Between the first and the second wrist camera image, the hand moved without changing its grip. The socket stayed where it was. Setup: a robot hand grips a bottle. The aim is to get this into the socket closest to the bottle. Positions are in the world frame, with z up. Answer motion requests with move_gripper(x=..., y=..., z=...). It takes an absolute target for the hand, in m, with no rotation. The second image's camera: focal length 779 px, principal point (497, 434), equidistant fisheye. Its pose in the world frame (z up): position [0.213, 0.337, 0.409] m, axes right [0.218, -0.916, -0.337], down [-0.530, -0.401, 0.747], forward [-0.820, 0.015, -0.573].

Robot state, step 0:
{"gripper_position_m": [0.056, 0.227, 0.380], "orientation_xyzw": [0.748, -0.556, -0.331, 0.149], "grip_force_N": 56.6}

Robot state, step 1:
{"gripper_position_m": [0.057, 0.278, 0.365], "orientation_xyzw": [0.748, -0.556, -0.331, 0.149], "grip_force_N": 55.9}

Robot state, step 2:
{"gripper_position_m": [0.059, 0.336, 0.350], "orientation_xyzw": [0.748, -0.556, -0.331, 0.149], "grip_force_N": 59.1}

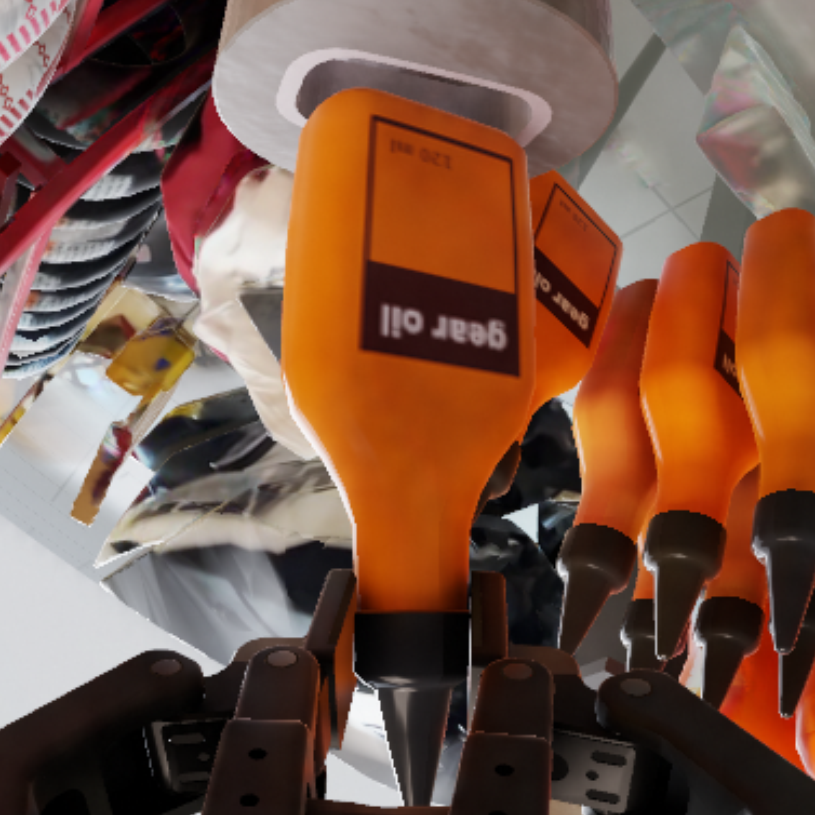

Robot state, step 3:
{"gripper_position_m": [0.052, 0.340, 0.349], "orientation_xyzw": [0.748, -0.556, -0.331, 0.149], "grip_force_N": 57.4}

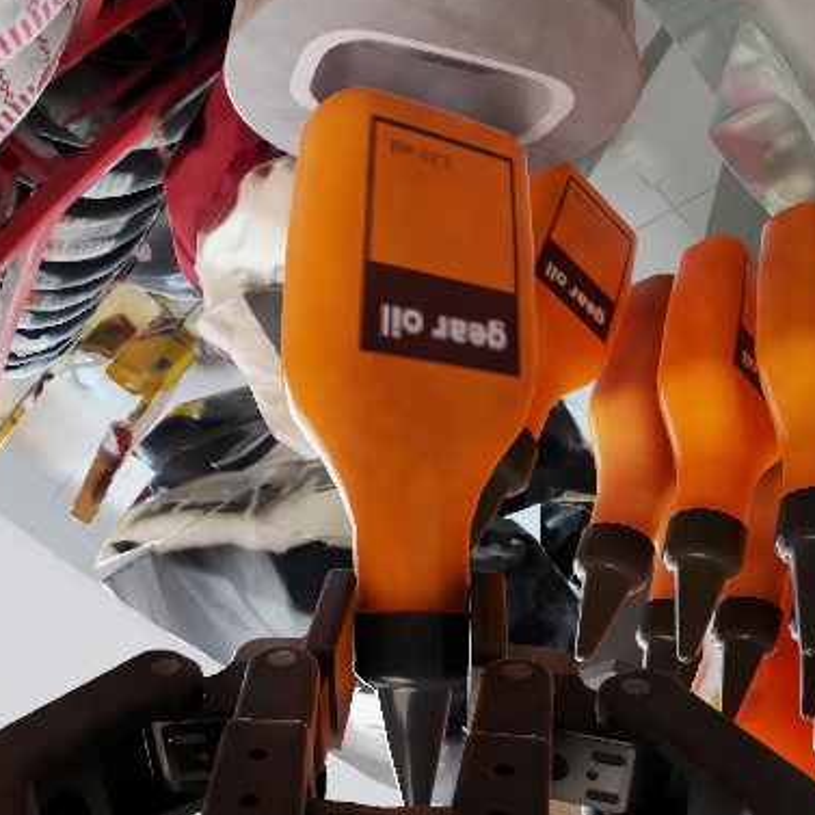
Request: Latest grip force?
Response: 57.4 N
